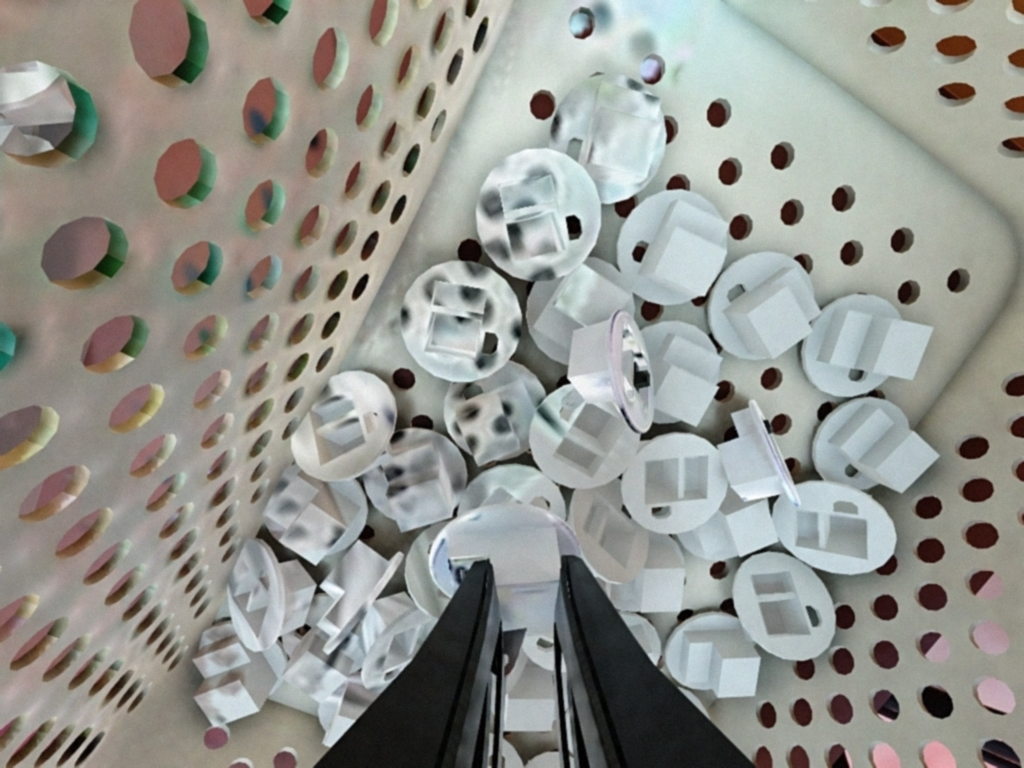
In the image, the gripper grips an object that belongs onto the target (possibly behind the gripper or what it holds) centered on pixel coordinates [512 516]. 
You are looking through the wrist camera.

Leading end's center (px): [504, 553]
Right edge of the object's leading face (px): [577, 546]
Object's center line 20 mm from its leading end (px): [510, 639]
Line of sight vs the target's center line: 29°
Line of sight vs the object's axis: 49°
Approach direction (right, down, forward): [-0.06, -0.22, 0.97]
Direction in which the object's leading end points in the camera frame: [-0.07, -0.48, 0.88]
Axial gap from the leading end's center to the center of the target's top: 34.9 mm
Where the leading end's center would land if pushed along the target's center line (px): [499, 485]

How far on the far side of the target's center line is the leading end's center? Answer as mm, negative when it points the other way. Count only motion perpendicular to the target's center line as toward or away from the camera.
-10.6

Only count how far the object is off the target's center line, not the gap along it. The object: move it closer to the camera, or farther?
Farther

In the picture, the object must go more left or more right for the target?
More right

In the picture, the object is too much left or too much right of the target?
Too much left

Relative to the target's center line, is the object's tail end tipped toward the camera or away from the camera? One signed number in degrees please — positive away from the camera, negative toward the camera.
15

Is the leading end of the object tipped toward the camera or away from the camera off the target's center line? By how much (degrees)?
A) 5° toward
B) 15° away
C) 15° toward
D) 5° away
C
